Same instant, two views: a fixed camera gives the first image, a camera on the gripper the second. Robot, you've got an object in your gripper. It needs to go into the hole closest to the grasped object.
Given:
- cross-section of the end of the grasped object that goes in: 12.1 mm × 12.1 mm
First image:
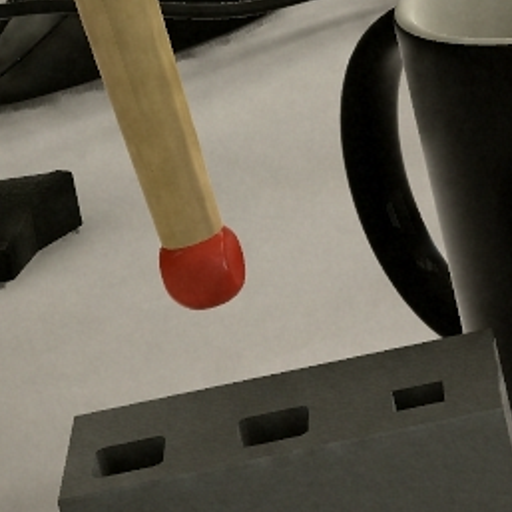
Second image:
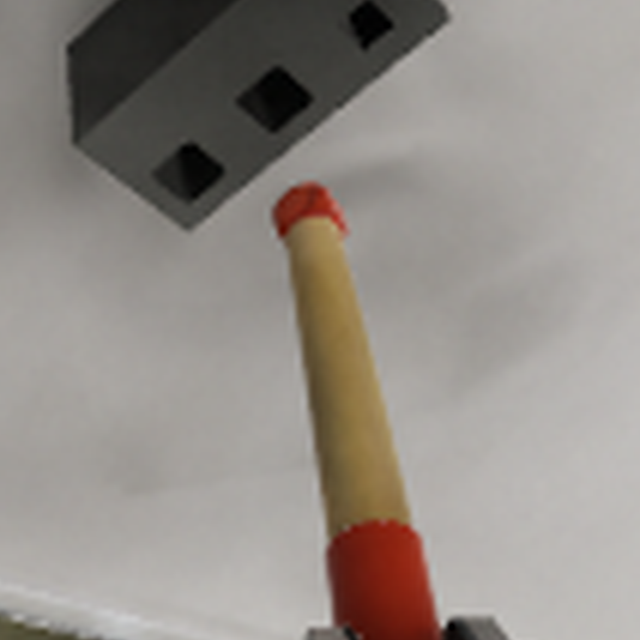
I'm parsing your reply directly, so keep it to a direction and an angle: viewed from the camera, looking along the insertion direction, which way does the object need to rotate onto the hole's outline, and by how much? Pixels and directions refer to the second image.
counterclockwise 11°
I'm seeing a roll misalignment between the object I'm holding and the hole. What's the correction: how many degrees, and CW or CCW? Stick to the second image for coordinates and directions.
11° CCW
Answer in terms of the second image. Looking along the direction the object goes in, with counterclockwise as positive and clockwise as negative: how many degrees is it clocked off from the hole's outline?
-11°
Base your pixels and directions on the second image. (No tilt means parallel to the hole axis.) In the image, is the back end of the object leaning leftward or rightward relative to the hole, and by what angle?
Leftward, 3°
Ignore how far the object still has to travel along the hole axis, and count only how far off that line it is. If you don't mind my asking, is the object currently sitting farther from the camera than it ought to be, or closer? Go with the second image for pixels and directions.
farther
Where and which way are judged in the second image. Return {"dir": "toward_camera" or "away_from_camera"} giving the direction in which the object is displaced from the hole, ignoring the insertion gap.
{"dir": "away_from_camera"}
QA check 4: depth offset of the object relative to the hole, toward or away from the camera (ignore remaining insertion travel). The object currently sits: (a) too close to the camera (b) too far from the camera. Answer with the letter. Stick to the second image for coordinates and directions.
b
